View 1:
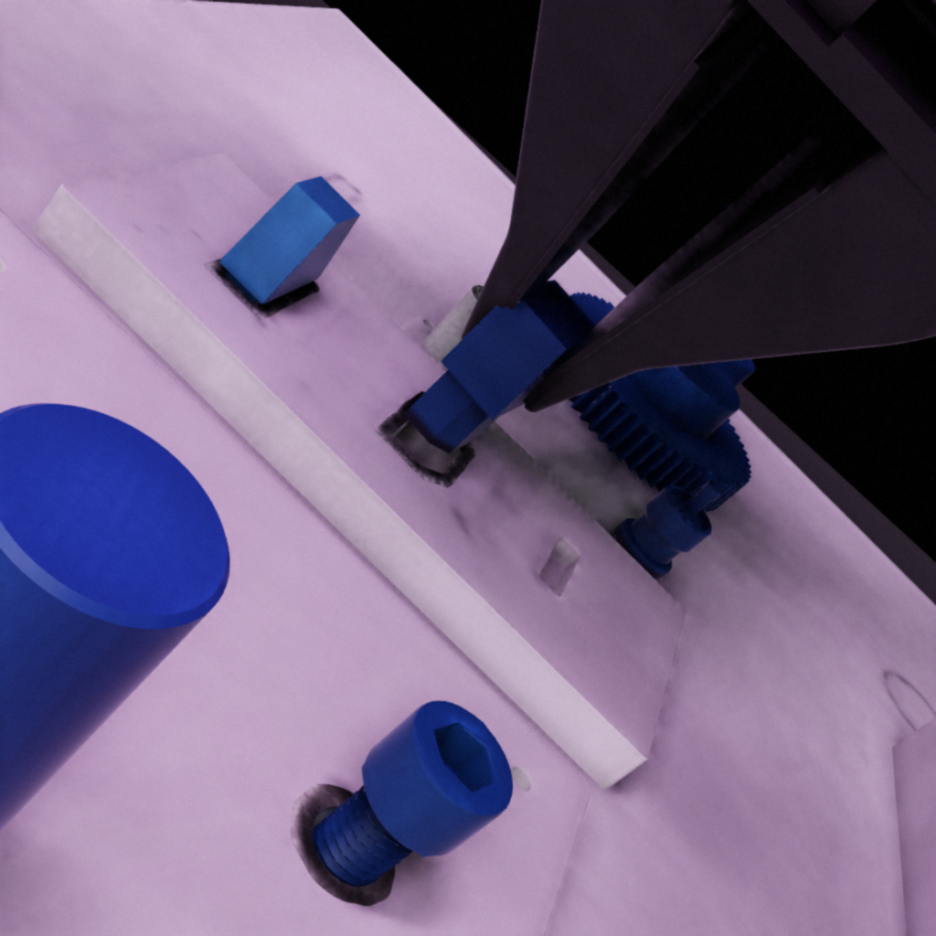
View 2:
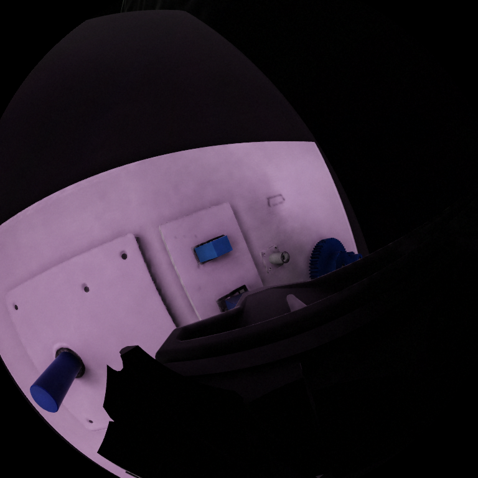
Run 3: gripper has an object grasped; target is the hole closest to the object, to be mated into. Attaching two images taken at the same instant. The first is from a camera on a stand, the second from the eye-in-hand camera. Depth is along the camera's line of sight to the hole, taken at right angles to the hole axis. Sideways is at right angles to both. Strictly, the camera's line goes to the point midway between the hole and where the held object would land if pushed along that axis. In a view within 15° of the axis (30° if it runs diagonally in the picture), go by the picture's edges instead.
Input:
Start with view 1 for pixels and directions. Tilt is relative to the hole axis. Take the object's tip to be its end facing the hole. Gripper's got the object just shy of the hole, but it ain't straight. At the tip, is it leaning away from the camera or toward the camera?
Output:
Toward

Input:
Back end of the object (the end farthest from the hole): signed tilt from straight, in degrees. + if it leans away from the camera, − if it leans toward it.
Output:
2°

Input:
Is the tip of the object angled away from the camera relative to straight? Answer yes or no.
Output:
no
